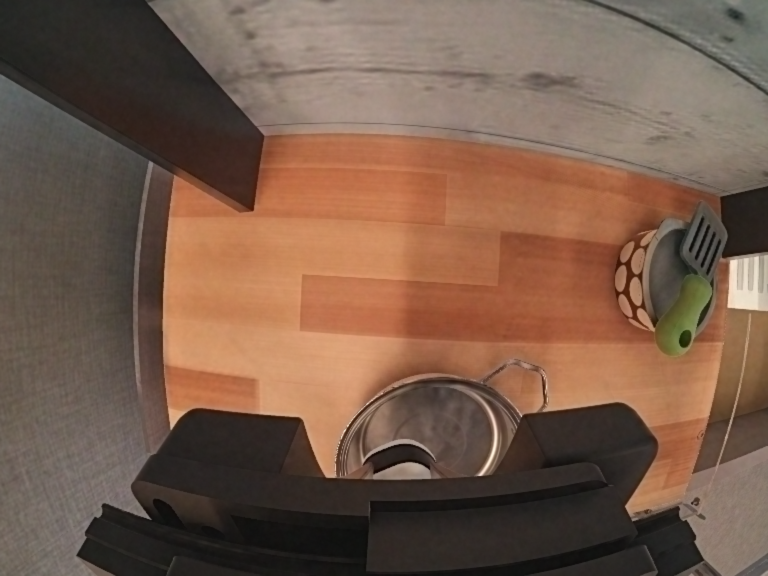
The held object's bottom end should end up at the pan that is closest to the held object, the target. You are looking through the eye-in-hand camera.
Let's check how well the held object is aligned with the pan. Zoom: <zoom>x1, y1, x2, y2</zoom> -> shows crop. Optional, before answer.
<zoom>180, 106, 650, 576</zoom>
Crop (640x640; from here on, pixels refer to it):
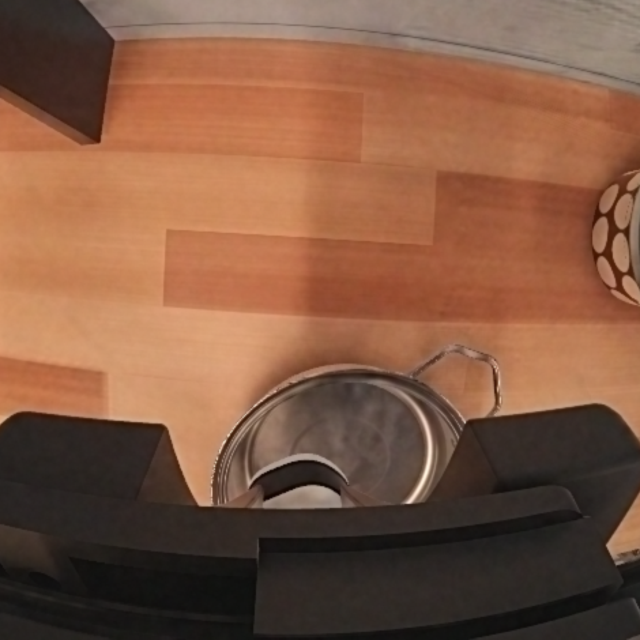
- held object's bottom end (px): (298, 495)
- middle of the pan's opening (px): (348, 497)
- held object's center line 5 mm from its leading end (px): (298, 502)
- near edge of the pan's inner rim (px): (333, 373)
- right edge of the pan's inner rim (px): (476, 470)
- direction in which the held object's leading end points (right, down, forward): [0.01, 0.02, 1.00]
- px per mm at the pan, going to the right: 2.8
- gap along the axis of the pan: 2 mm
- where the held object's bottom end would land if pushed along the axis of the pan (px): (298, 492)
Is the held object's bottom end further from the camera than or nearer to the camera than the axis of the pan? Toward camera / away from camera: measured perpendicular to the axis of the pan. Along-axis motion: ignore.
nearer
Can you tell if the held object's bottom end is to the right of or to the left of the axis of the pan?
left
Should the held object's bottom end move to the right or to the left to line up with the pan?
right
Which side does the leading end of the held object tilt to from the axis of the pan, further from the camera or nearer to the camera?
further
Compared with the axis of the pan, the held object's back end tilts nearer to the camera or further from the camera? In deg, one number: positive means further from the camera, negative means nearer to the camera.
-3
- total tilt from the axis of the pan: 4 degrees
